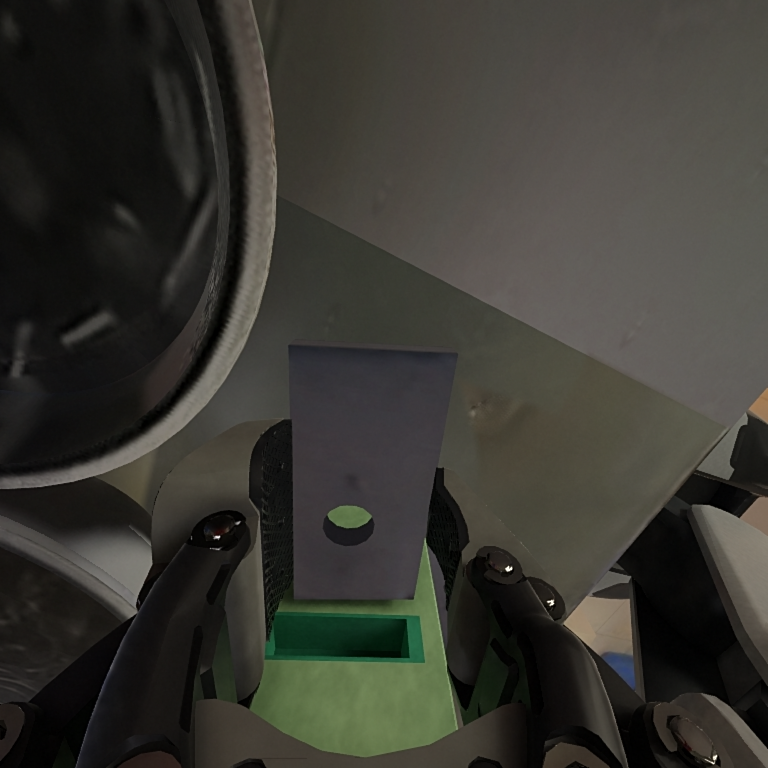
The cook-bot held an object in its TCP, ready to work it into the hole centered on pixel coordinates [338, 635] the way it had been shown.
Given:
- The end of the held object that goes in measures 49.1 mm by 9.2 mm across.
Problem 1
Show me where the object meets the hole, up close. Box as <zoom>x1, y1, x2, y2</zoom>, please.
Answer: <zoom>50, 290, 500, 740</zoom>
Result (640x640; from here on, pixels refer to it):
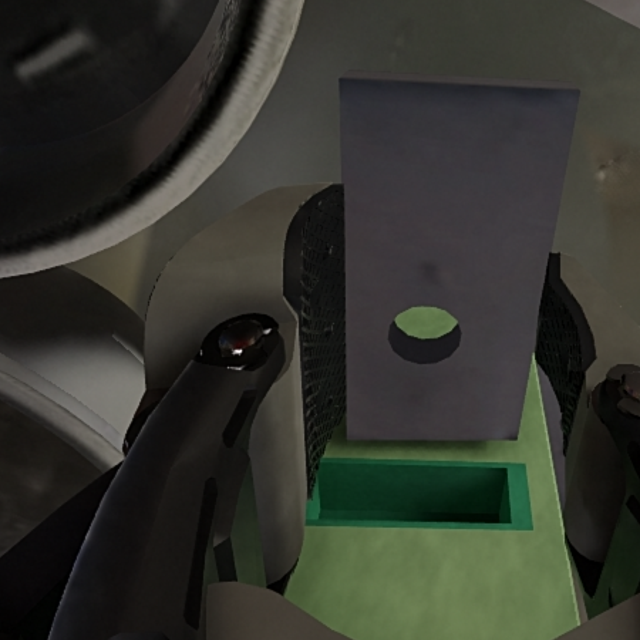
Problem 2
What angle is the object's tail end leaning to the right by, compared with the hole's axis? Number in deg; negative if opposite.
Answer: -1
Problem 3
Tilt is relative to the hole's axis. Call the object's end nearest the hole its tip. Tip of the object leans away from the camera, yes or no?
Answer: No
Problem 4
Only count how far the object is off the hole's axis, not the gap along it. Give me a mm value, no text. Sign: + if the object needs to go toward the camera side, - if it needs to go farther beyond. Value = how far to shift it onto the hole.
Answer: 14.4
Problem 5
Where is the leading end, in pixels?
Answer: (433, 425)
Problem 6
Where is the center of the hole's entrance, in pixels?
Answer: (410, 491)
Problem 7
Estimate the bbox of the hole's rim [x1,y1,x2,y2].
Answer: [300, 462, 511, 523]
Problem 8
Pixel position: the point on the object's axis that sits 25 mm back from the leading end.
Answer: (436, 358)
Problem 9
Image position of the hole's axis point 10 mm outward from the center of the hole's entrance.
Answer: (411, 468)
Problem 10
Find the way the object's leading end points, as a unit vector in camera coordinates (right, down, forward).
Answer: [-0.06, 0.94, 0.33]
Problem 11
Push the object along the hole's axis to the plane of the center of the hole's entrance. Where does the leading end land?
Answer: (432, 438)
